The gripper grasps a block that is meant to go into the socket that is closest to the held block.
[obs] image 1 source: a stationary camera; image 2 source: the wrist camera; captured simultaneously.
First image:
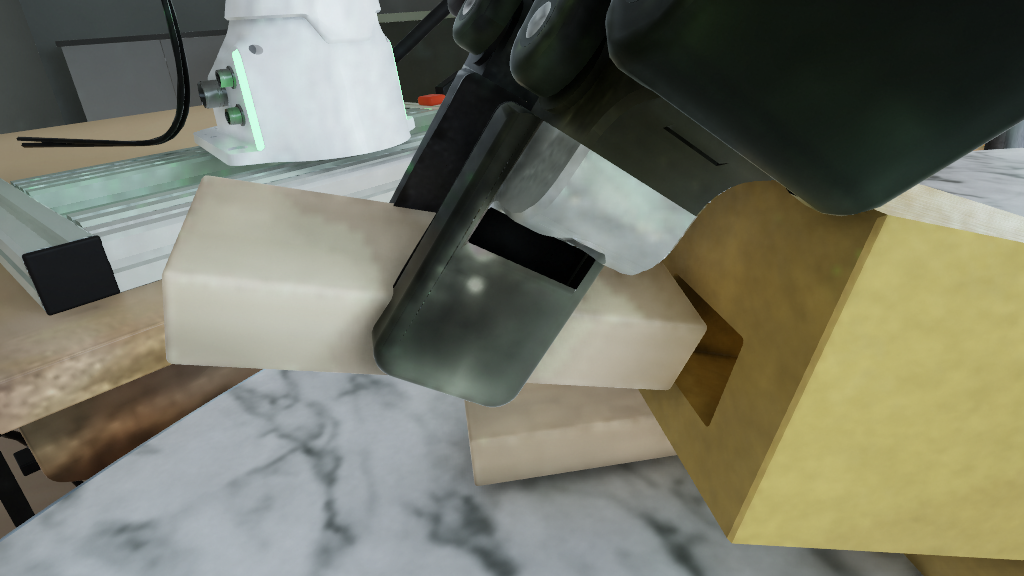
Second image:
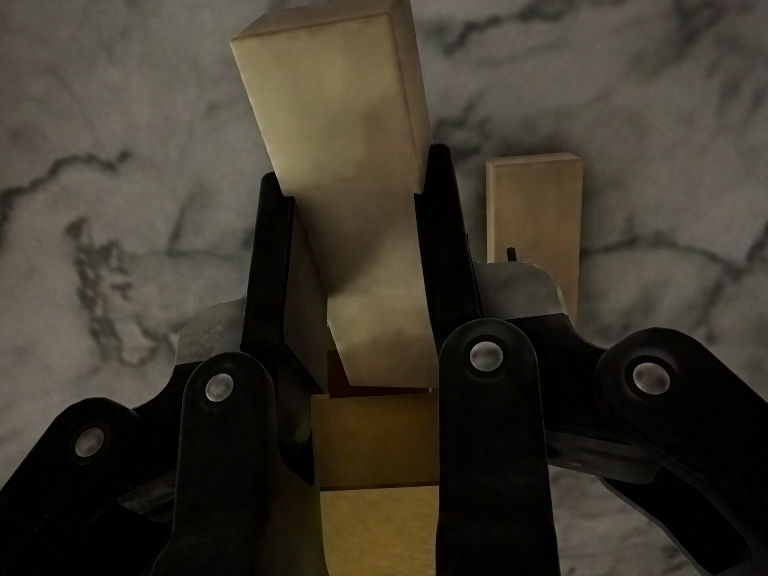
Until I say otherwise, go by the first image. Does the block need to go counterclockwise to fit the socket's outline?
Yes

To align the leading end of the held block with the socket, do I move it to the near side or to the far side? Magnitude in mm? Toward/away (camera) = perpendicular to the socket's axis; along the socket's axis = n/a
near side, 6.8 mm

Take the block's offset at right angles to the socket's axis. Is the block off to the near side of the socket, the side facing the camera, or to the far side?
far

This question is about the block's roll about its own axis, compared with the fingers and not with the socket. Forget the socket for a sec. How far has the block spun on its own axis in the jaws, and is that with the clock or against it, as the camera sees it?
11.0 degrees with the clock

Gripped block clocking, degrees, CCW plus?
-11.0°

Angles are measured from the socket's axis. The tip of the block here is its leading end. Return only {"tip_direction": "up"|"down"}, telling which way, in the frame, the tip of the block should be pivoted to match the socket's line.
{"tip_direction": "down"}

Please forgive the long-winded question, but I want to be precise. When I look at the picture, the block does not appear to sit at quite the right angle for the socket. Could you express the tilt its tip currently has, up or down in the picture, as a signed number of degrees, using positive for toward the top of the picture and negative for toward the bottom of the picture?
+2.2°

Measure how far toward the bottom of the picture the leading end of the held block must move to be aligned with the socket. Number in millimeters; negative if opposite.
+4.5

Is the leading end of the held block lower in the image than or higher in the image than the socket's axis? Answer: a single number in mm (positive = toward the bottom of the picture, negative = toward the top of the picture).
-4.5

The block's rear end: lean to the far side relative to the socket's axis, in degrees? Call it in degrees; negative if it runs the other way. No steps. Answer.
-7.3

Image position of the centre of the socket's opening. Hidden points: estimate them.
(689, 343)

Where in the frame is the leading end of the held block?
(659, 312)

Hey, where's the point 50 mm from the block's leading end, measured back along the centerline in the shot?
(375, 282)

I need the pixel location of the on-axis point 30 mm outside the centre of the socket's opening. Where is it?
(517, 319)

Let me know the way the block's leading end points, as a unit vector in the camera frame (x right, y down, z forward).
[0.94, 0.10, 0.34]

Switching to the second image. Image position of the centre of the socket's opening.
(374, 370)

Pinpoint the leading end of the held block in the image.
(408, 364)

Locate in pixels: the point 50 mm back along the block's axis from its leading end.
(358, 166)

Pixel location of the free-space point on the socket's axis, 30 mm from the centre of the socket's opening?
(362, 264)

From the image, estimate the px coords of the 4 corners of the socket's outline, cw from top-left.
(321, 350), (427, 344), (432, 392), (316, 399)

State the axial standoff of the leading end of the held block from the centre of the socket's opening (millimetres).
2.8 mm

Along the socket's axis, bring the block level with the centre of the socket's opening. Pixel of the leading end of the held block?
(409, 373)

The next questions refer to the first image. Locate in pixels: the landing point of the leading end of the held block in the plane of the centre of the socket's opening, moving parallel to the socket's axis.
(674, 314)
